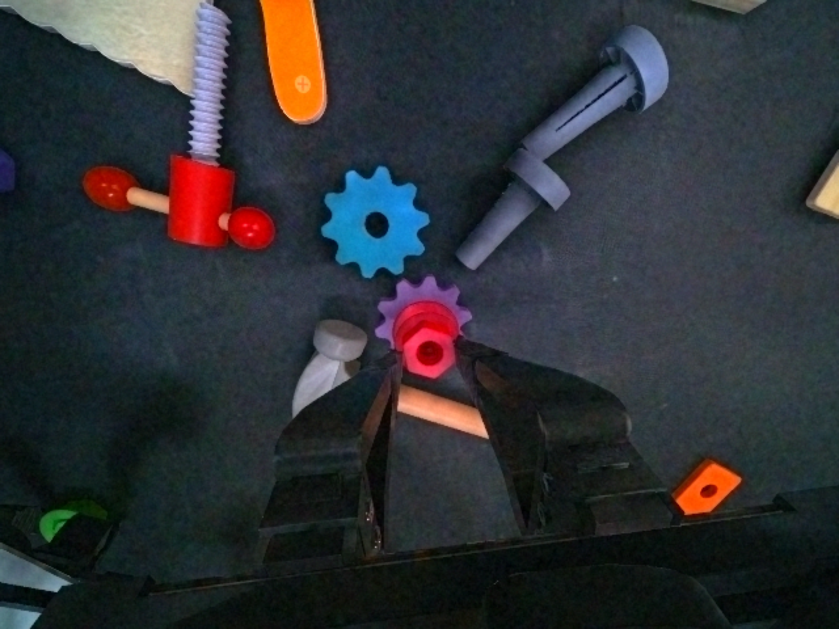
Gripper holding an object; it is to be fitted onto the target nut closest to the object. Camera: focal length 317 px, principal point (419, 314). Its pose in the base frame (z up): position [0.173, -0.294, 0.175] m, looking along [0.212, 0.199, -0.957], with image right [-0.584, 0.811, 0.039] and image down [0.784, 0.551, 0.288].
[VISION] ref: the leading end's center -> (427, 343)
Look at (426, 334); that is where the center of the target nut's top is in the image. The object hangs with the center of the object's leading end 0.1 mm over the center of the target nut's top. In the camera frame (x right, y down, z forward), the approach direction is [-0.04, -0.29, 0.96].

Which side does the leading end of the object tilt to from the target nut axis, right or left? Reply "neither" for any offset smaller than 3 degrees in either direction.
neither
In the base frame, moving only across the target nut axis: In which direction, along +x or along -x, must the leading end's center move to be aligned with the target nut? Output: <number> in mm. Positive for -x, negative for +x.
4
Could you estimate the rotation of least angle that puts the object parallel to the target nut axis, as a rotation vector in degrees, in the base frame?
[0, 0, 0]
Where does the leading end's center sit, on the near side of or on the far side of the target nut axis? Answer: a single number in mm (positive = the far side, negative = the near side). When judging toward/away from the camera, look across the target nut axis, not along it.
5
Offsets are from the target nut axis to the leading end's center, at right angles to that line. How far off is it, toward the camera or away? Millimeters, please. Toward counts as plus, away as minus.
-5 mm
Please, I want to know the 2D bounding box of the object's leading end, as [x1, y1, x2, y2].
[394, 311, 460, 373]
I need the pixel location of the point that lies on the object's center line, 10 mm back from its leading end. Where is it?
(429, 351)
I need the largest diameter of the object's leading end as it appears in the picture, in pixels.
67
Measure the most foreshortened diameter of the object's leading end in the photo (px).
62
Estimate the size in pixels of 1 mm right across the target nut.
2.0
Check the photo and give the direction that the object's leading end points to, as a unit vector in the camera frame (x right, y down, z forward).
[-0.04, -0.29, 0.96]
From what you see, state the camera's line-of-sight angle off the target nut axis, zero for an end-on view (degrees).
20.6
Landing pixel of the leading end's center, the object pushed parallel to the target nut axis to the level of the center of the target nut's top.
(427, 343)
